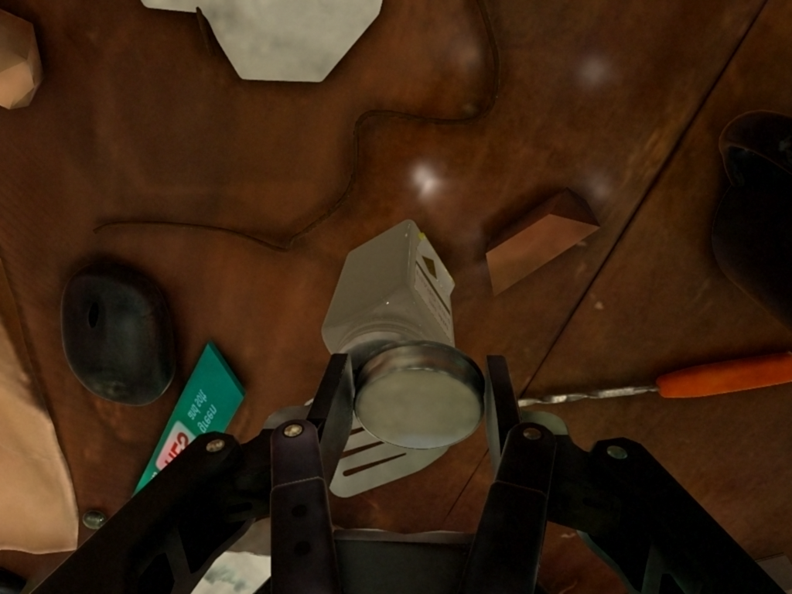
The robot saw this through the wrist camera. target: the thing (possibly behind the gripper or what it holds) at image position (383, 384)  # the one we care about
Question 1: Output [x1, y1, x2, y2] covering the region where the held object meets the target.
[240, 220, 580, 560]
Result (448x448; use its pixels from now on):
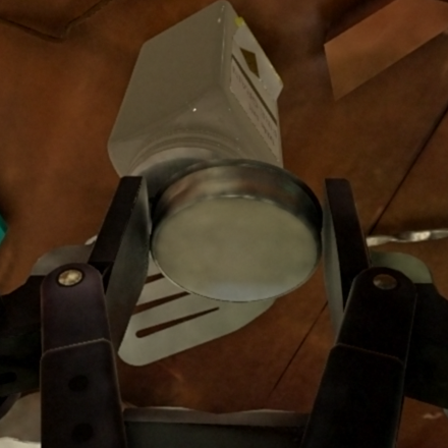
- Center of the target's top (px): (189, 217)
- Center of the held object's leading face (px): (236, 219)
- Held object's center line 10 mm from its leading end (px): (235, 249)
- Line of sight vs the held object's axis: 49°
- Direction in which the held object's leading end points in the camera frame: [0.06, -0.63, 0.78]
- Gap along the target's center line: 6.8 mm
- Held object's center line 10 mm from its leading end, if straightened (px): (235, 244)
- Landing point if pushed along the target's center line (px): (236, 203)
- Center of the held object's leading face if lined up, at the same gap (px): (187, 233)
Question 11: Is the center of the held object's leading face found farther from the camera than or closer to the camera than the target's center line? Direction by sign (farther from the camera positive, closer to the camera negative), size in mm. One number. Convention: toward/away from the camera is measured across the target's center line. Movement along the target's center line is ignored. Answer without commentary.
-6.2
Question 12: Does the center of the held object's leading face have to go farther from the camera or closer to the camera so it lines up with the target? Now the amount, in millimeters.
Farther, 6.2 mm
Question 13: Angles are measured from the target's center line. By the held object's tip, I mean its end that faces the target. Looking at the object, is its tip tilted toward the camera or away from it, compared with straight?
toward
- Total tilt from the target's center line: 10°
